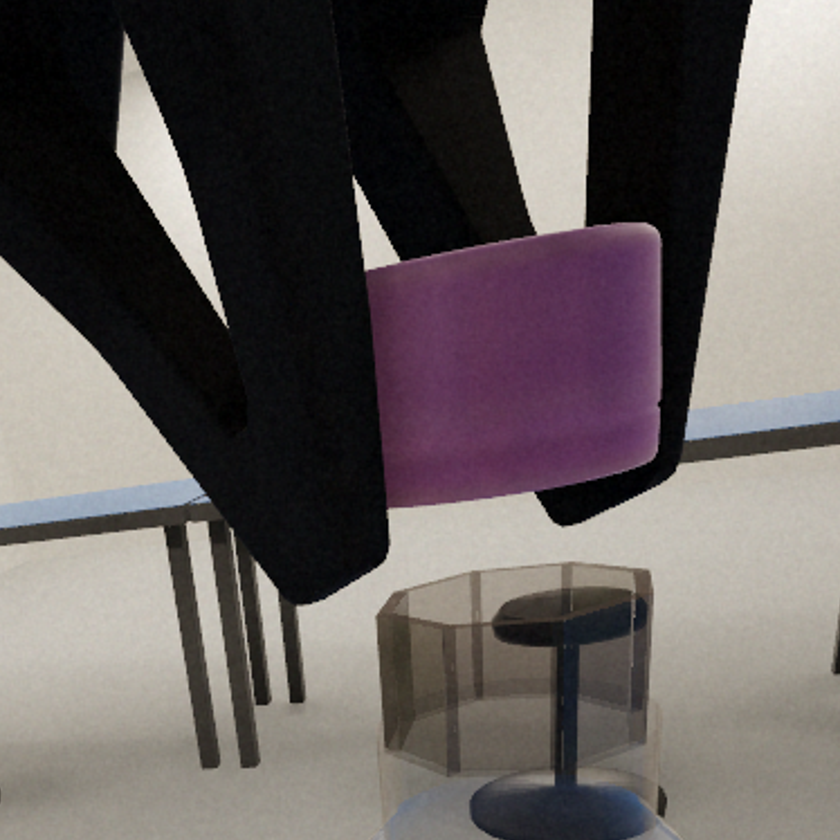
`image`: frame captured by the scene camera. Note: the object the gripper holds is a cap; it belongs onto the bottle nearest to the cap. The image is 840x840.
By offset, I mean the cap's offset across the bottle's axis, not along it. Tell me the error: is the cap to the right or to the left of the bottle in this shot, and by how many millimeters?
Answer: To the left, 3.1 millimeters

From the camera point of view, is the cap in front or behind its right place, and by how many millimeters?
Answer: Behind, 4.1 mm
